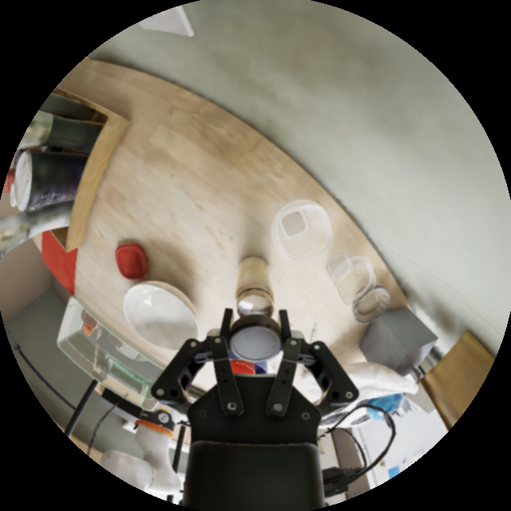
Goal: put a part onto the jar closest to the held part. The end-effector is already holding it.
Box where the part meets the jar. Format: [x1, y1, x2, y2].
[190, 260, 290, 360]
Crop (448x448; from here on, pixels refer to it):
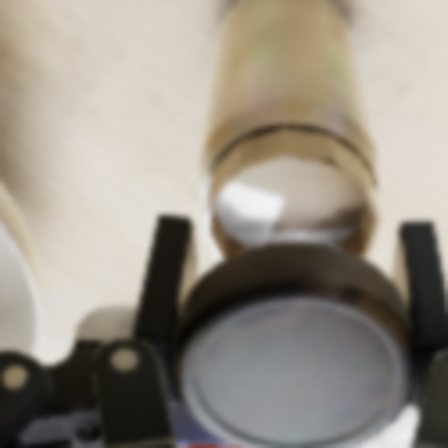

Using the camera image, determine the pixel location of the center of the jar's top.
[290, 227]

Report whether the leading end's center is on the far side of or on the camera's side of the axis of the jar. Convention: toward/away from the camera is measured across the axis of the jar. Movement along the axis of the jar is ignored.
Far side

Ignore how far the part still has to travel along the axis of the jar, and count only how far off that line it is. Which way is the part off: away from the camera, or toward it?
away

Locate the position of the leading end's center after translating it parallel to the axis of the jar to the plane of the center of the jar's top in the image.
[291, 236]

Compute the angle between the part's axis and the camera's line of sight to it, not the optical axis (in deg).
37.6

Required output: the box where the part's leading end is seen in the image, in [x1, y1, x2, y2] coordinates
[177, 237, 409, 416]

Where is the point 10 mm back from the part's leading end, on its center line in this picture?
[295, 364]

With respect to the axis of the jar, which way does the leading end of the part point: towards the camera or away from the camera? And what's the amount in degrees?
7.7° away

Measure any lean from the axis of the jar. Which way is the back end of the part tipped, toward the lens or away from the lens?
Toward the lens

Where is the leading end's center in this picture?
[294, 334]

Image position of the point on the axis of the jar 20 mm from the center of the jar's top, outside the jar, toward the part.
[291, 282]
